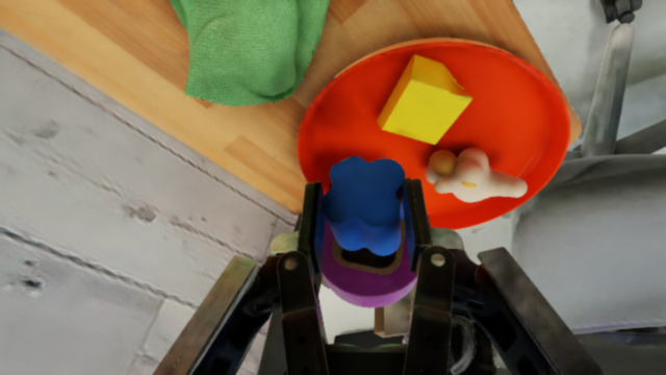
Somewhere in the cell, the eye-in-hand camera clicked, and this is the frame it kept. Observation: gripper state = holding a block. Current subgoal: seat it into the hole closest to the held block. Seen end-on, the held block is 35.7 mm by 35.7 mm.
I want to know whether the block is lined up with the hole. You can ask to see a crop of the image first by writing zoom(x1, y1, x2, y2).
zoom(280, 120, 450, 290)
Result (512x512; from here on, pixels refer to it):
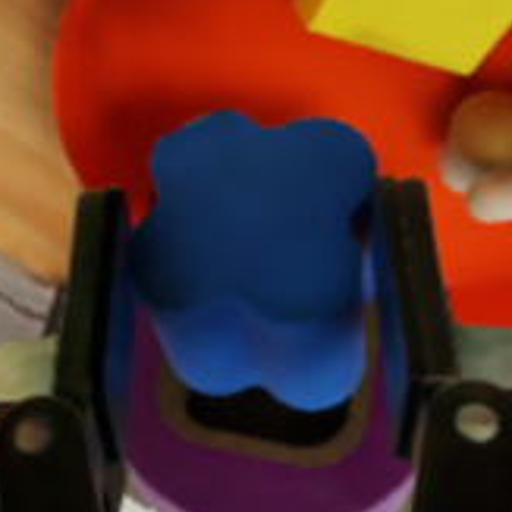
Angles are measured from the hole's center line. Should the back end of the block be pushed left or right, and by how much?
Right, 4°
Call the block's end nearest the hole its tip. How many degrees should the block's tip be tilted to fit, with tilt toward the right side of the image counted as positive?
-4°
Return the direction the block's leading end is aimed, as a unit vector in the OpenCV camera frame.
[0.18, 0.48, 0.86]
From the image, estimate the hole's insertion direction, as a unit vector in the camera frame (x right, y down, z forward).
[0.10, 0.47, 0.87]
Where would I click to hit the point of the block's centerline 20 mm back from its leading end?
(263, 264)
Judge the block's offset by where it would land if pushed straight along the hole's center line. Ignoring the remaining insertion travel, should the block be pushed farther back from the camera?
Yes.
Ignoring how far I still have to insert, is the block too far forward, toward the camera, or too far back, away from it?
It's too far forward.
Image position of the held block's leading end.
(273, 310)
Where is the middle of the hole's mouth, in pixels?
(269, 353)
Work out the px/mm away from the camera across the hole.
4.4
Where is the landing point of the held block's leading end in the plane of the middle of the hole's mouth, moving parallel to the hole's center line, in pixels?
(273, 370)
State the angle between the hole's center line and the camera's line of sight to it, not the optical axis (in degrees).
20 degrees
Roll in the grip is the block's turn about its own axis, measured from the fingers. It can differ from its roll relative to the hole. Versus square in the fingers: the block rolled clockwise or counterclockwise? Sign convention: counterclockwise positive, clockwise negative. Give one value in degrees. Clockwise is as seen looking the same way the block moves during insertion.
-12
